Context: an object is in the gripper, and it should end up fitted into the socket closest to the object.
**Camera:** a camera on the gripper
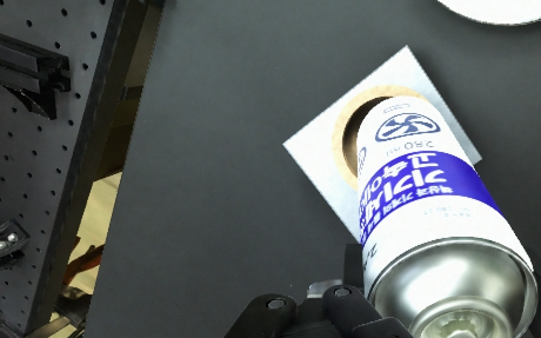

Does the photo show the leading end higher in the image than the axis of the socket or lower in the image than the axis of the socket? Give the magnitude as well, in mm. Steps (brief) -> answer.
Leading end at (401, 139), socket at (387, 144)
Gap along the axis ≈ 9.0 mm
Pushed straight in, it lands at (400, 139)
Its miss has a component of 5.0 px up in the image
Scale that way ≈ 1.47 px/mm
Offset = 5.0 / 1.47 = 3.4 mm
=> higher, 3.4 mm

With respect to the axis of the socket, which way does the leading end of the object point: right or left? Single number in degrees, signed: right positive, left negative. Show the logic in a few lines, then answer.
Leading end at (401, 139)
50 mm back along its center line: (410, 169)
If it were straight, that would be at (408, 143)
The difference has a component of 3.5 px right
At about 1.77 px/mm, that's 3.5 / 1.77 = 2.0 mm
Its tail end leans asin(2.0 / 50) = 2° that way, so its leading end points left
=> -2

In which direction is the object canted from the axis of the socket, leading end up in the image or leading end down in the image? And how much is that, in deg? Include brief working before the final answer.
Leading end at (401, 139)
50 mm back along its center line: (410, 169)
If it were straight, that would be at (408, 143)
The difference has a component of 27.1 px down in the image
At about 1.79 px/mm, that's 27.1 / 1.79 = 15.1 mm
Its tail end leans asin(15.1 / 50) = 18° that way, so its leading end points up in the image
=> up, 18°
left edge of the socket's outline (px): (341, 144)
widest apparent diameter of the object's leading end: 88 px
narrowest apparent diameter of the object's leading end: 82 px
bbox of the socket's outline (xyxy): [342, 96, 433, 189]
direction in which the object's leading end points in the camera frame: [-0.01, -0.54, 0.84]
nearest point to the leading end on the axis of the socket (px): (388, 145)
